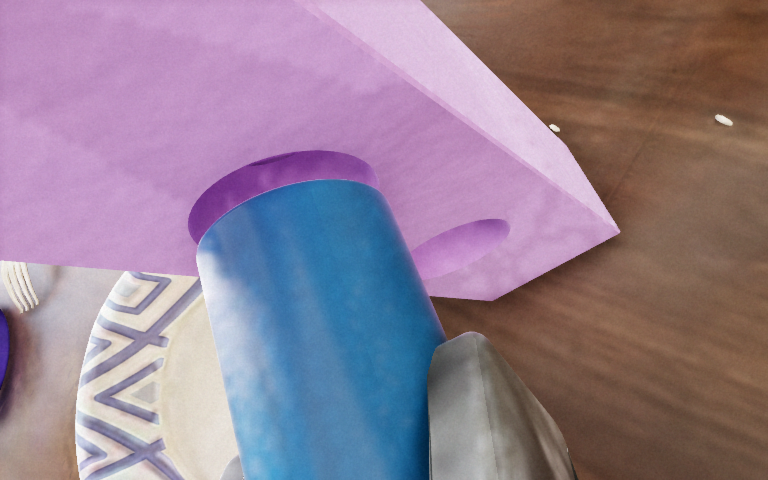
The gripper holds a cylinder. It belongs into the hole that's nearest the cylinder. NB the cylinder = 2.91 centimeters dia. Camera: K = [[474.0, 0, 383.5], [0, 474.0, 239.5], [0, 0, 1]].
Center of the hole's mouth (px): (289, 212)
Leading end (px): (297, 234)
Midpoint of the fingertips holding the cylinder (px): (385, 437)
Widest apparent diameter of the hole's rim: 197 px
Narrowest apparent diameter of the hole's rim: 99 px
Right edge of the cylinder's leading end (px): (387, 206)
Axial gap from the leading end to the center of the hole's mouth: 0.68 cm
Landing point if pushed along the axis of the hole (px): (285, 197)
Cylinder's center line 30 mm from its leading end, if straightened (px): (360, 437)

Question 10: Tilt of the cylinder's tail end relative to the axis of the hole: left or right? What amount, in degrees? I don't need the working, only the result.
Right, 0.7 deg

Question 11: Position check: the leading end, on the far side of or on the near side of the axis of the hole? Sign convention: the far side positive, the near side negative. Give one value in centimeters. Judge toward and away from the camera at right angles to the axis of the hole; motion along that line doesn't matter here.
-0.47

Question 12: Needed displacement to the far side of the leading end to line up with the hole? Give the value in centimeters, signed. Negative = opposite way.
0.47
